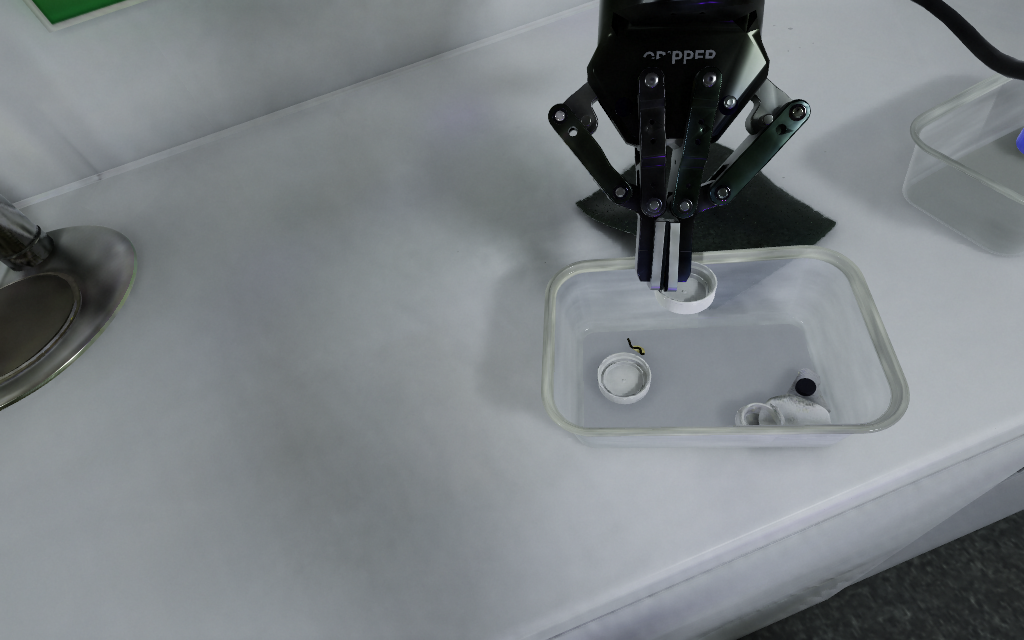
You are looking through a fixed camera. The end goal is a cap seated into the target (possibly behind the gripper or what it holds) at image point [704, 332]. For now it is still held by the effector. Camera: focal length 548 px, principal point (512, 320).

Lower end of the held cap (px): (684, 293)
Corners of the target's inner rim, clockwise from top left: (551, 265), (845, 246), (916, 424), (546, 429)
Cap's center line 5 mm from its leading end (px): (684, 286)
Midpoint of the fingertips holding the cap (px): (659, 289)
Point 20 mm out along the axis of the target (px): (708, 309)
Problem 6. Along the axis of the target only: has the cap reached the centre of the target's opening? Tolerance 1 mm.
No
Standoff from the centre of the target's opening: 7 mm
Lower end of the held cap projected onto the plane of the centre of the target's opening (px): (683, 300)
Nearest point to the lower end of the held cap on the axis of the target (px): (705, 325)
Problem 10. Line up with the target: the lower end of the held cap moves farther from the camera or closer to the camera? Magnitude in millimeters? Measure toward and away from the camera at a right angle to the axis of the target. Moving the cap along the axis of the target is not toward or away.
Closer, 20 mm
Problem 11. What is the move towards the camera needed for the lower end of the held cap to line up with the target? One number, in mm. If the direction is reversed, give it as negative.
20
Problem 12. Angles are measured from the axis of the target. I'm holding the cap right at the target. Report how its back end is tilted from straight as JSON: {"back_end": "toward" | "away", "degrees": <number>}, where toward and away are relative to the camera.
{"back_end": "away", "degrees": 4}
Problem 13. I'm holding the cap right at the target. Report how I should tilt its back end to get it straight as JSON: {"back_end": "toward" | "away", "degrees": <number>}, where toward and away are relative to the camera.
{"back_end": "toward", "degrees": 4}
